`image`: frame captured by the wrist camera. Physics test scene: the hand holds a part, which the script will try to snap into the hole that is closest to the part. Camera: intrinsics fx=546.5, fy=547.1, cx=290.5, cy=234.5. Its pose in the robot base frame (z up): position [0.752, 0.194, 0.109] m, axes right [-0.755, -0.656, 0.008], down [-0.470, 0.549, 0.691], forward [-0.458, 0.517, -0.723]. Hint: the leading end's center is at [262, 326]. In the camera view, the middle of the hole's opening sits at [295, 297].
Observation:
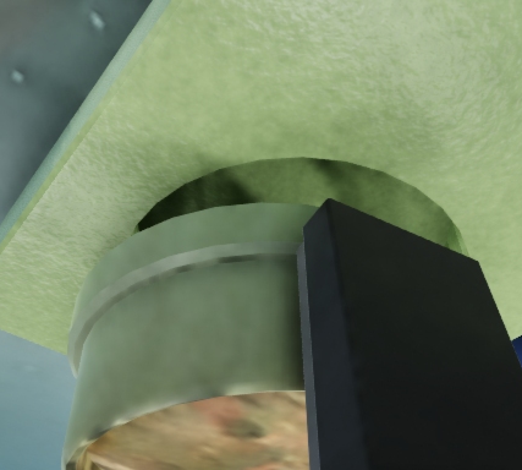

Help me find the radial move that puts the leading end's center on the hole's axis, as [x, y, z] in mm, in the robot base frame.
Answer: [-4.9, -4.9, 0.0]

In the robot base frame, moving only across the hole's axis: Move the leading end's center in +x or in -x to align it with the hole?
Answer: -x

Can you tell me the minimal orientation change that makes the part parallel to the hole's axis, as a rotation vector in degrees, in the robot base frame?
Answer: [0, 5, 0]

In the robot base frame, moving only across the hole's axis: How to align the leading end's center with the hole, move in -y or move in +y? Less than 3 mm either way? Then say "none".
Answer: -y

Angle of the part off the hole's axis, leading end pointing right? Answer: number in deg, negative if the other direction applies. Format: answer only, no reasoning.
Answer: -4

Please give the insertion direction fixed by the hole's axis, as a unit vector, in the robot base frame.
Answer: [0.00, 0.00, -1.00]

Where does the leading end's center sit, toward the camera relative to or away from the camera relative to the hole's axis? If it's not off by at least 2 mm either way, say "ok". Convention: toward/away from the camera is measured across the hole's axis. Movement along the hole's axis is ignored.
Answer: ok

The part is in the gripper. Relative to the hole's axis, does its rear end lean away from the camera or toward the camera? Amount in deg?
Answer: 4° away
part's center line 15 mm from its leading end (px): [265, 392]
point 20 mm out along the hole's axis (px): [296, 378]
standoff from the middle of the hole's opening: 7.2 mm
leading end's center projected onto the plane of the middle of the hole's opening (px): [263, 299]
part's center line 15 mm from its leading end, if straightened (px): [260, 390]
